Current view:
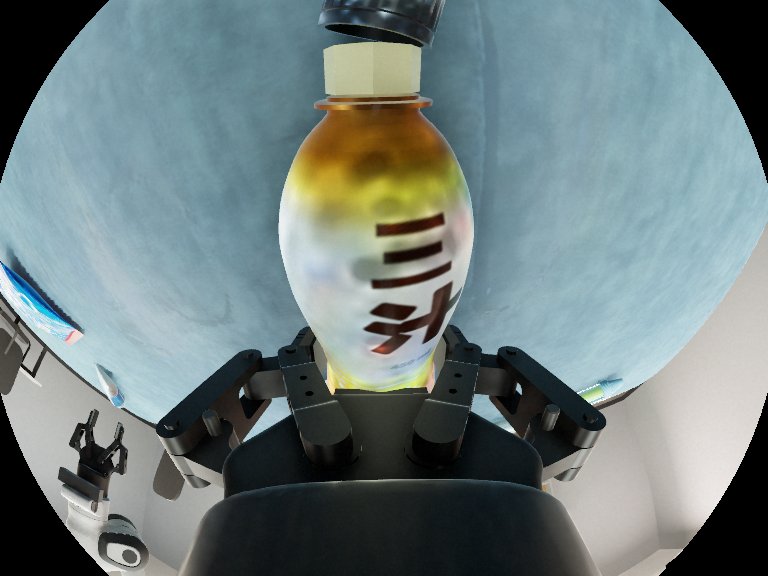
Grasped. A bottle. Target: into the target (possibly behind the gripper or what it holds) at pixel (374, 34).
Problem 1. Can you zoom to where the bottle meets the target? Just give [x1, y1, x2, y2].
[240, 0, 560, 320]
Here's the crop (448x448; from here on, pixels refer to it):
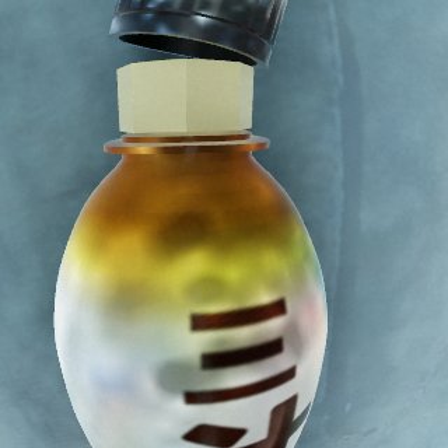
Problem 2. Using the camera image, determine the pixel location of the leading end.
[185, 64]
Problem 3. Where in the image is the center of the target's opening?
[188, 48]
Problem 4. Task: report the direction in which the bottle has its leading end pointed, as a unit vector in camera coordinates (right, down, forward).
[0.00, -0.71, -0.70]
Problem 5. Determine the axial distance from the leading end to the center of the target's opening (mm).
3.8 mm
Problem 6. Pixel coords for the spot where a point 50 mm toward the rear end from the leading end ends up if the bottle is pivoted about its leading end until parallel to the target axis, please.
[138, 284]
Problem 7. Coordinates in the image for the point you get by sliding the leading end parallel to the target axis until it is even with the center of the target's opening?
[190, 47]
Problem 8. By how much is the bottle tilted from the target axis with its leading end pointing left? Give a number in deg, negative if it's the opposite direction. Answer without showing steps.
+14
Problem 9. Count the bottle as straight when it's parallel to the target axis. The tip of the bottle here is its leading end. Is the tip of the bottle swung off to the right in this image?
No.
